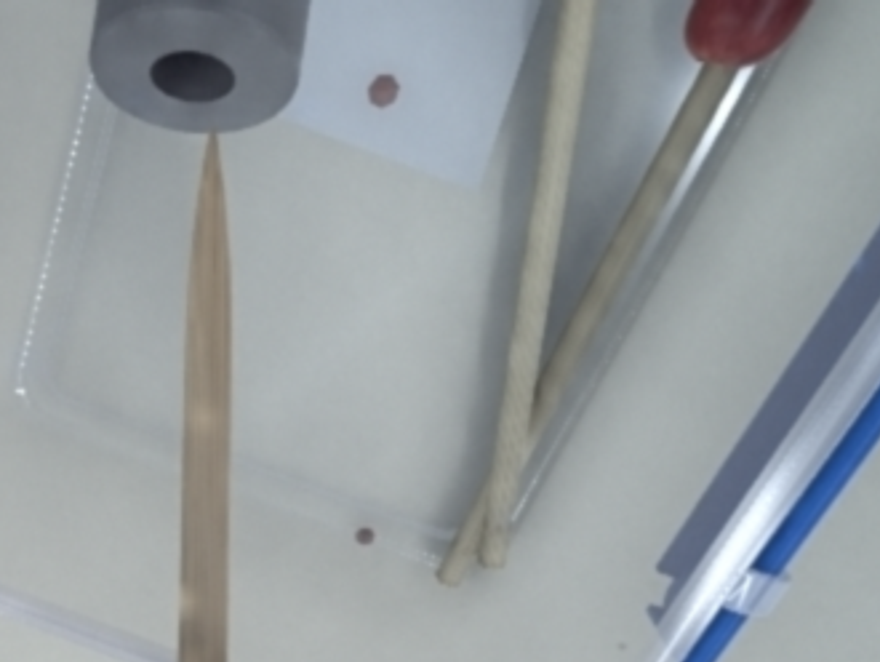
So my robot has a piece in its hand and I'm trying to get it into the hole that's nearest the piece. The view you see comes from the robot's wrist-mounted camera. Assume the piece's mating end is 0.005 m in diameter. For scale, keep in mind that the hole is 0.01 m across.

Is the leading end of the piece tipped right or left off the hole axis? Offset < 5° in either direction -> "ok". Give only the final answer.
left
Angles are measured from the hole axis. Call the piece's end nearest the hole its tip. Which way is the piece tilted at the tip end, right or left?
Left
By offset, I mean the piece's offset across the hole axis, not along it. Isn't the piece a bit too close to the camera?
Yes
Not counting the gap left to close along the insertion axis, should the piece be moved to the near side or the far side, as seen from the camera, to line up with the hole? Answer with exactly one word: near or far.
far
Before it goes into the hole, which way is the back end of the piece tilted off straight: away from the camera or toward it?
The back end is tilted 11° toward the camera.
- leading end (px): [212, 125]
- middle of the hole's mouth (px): [192, 77]
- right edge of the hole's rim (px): [235, 83]
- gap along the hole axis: 7 mm
